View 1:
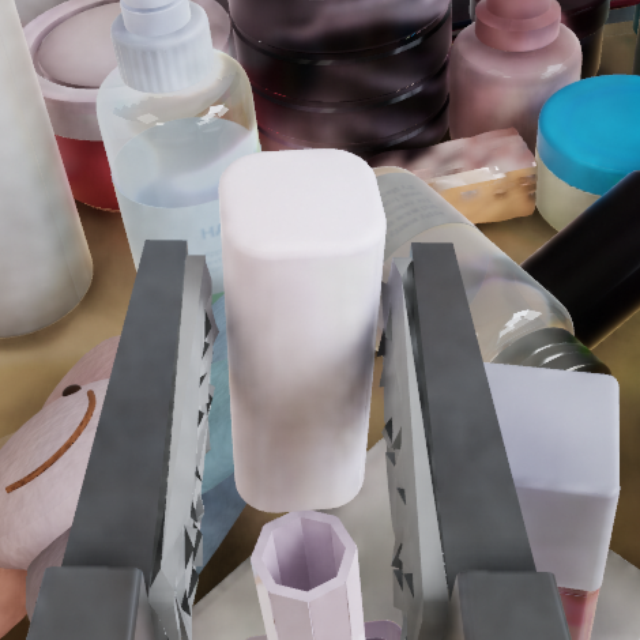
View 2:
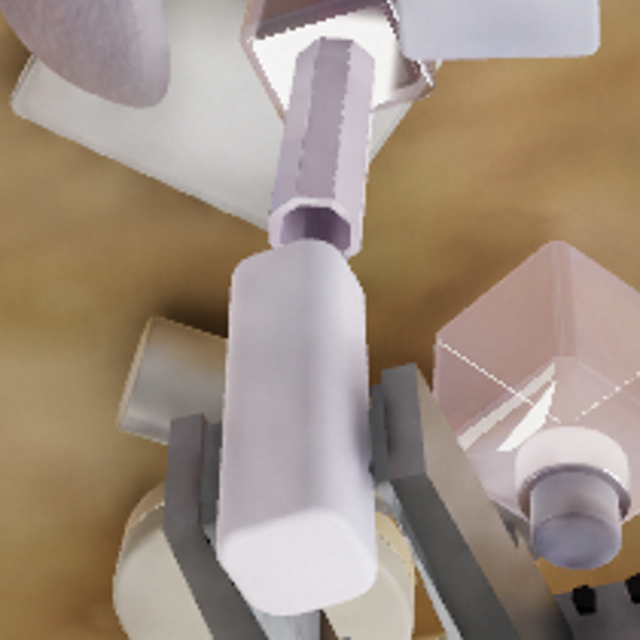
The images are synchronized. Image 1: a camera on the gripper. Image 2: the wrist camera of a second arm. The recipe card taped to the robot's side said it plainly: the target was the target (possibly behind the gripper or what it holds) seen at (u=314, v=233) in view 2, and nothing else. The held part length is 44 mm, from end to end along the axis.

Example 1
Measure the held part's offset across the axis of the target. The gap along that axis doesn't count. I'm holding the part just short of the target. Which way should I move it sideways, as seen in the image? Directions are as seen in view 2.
Right.

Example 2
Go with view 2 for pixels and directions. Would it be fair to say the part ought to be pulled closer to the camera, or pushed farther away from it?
pushed

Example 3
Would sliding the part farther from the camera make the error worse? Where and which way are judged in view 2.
No

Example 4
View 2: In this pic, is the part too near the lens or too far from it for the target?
Too near

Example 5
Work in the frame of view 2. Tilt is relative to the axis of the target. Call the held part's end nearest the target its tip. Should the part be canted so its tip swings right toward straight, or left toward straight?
Right

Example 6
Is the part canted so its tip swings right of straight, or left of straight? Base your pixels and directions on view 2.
Left

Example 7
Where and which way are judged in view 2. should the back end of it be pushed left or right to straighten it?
left
